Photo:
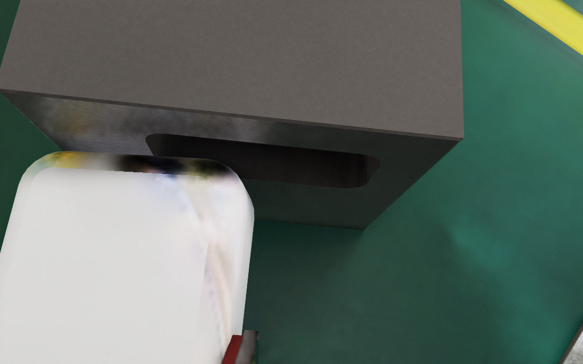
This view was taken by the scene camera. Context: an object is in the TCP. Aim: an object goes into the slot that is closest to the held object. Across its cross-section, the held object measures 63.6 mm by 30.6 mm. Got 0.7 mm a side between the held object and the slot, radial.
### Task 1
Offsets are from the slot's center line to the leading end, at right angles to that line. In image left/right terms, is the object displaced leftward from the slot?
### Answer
Yes
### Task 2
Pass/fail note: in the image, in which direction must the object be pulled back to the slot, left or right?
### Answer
Right
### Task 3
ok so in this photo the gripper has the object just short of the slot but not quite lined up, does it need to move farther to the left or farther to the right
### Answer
farther to the right
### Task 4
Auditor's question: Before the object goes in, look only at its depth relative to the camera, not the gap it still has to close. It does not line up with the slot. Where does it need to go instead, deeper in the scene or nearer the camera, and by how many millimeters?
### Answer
Nearer the camera, 9.9 mm
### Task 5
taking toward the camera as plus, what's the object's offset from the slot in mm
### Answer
-9.9 mm
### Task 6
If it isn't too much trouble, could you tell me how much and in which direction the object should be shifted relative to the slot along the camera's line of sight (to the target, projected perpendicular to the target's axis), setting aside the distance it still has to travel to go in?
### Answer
9.9 mm toward the camera
